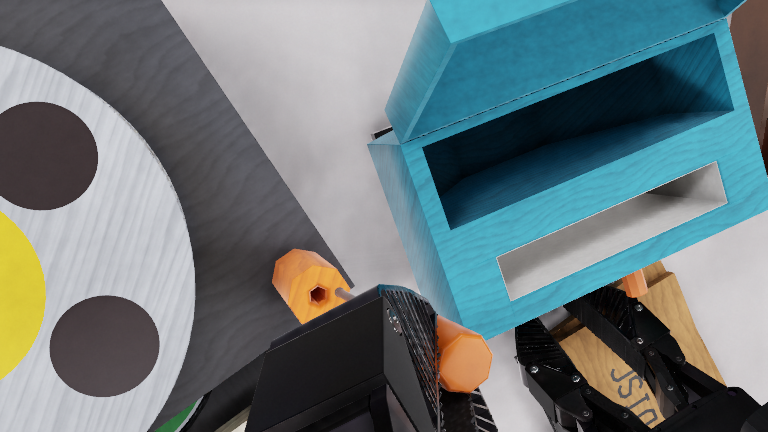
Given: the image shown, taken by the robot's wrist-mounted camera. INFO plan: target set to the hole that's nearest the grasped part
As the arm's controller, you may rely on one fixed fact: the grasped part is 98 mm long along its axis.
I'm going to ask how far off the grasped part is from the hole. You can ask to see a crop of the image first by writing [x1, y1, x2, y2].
[270, 240, 370, 340]
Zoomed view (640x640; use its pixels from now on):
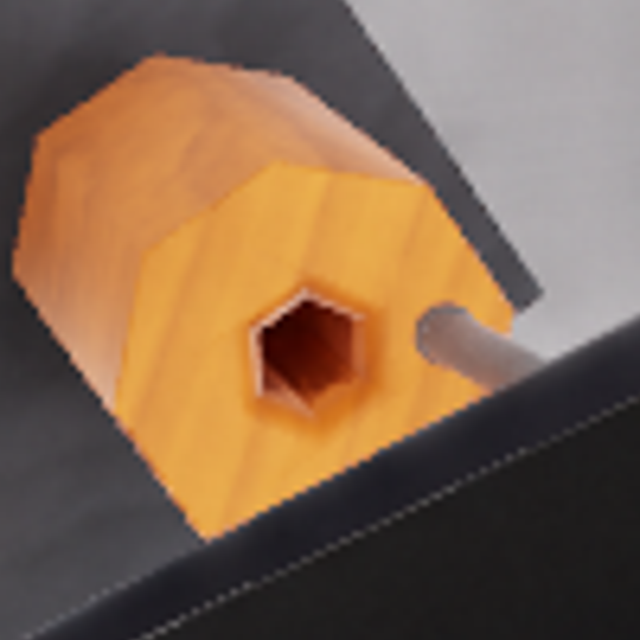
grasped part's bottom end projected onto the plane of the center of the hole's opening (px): (390, 288)
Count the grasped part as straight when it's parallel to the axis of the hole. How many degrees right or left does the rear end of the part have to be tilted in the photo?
5° left.
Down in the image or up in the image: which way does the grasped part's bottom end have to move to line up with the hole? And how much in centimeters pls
0.39 cm down
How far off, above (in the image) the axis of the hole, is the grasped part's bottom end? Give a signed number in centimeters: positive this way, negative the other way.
0.39
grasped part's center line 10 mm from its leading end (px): (493, 361)
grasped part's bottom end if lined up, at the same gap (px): (358, 404)
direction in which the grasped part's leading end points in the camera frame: [-0.36, -0.08, 0.93]
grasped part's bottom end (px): (435, 329)
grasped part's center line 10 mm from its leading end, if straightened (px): (475, 365)
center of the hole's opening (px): (316, 360)
